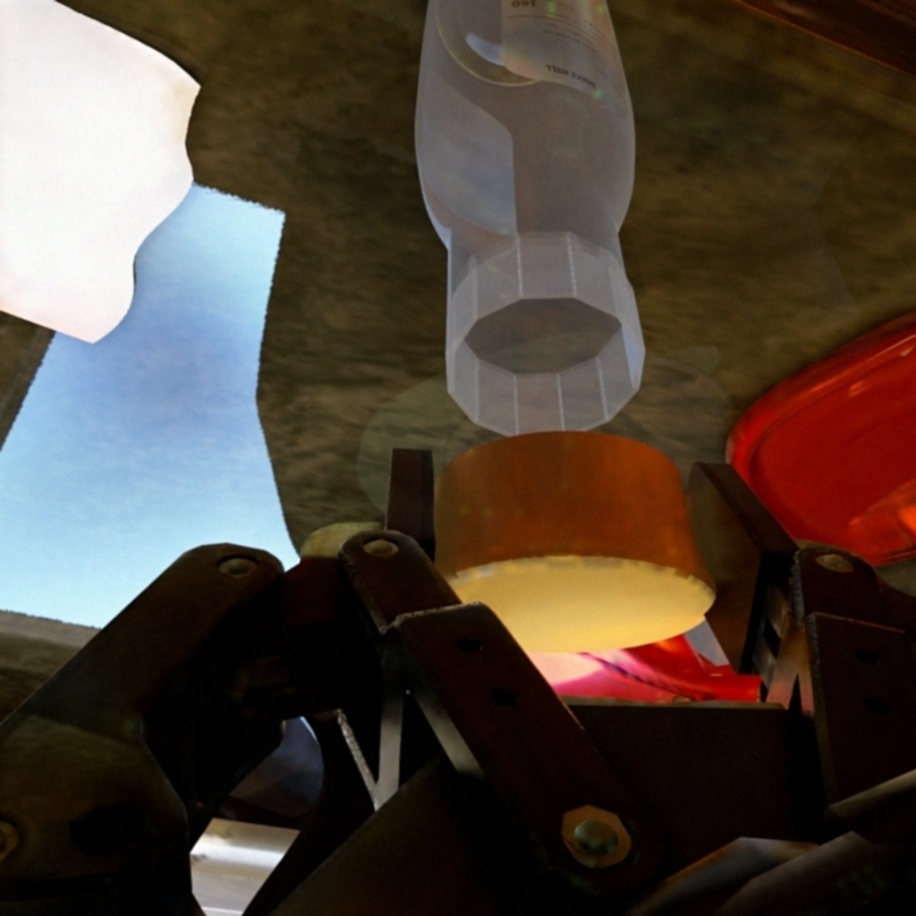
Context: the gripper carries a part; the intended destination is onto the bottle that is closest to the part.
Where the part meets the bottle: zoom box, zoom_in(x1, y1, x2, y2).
zoom_in(260, 210, 750, 700)
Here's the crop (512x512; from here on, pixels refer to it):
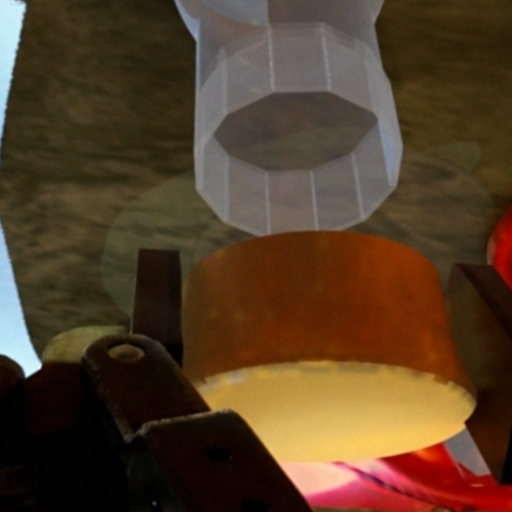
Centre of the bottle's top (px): (297, 167)
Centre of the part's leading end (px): (310, 292)
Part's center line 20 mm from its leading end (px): (315, 399)
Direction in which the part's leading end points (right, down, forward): [0.01, -0.88, 0.47]
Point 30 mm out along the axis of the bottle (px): (307, 282)
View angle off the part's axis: 64.2°
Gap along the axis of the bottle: 0.0294 m
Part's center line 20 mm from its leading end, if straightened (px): (318, 384)
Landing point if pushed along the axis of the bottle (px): (300, 180)
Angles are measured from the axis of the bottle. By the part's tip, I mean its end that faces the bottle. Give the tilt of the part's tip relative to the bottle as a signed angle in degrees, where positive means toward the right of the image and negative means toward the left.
+2.1°
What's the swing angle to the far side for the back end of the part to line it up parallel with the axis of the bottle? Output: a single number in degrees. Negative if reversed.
-15.0
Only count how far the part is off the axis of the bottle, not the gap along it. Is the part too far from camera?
Yes
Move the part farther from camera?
No
